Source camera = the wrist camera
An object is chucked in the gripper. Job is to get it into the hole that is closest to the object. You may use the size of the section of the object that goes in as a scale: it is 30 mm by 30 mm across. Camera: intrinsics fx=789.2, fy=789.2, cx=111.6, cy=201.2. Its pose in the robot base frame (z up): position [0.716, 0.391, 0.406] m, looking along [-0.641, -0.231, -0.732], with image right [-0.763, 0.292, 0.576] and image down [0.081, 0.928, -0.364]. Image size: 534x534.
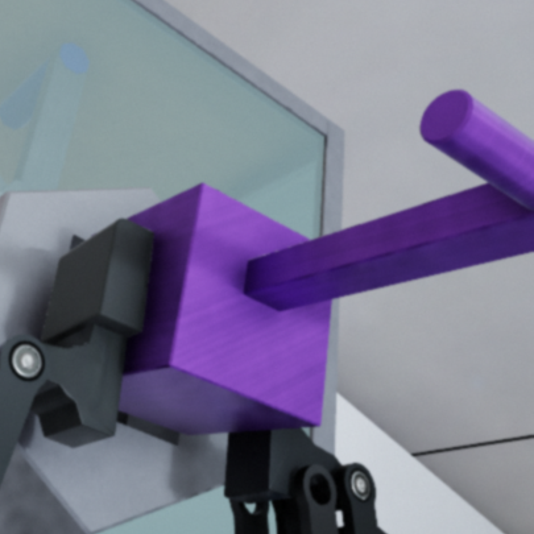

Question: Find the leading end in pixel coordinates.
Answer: [139, 334]

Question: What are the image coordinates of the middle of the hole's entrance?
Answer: [124, 338]

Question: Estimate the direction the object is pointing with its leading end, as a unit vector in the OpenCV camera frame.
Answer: [-0.54, 0.28, 0.80]

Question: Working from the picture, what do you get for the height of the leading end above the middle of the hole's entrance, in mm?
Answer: 3.6 mm

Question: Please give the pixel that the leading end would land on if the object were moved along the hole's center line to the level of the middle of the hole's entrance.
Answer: [128, 339]

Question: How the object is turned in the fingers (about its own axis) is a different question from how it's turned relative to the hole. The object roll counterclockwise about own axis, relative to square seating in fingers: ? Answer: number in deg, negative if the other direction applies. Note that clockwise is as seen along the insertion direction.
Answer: 0

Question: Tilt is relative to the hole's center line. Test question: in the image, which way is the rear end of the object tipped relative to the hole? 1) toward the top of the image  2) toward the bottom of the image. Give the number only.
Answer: 2

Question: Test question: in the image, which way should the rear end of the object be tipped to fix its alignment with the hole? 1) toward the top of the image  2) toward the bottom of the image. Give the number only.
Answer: 1

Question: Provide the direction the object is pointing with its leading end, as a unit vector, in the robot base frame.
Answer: [-0.08, -0.08, -0.99]

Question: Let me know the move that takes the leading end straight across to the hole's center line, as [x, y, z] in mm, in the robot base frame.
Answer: [0.8, -0.2, 0.0]

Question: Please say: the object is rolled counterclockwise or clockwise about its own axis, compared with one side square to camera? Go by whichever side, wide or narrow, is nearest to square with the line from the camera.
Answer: clockwise

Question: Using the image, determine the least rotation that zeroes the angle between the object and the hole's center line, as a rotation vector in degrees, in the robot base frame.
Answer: [5, -5, 0]

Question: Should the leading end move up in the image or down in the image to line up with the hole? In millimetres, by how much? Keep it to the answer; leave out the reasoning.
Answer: up, 0.3 mm

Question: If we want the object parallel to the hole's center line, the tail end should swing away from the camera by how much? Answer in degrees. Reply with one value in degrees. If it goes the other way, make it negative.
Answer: 5

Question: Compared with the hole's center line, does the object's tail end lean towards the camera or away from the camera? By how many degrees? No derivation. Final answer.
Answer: towards, 5°

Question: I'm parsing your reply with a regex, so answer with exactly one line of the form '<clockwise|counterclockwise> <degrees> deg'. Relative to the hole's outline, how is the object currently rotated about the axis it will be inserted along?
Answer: counterclockwise 2 deg

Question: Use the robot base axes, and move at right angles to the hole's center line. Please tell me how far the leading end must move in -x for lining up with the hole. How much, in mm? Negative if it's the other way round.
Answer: -0.8

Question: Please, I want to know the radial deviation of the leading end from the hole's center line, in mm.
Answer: 0.8 mm

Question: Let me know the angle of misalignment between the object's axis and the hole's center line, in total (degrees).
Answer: 7°
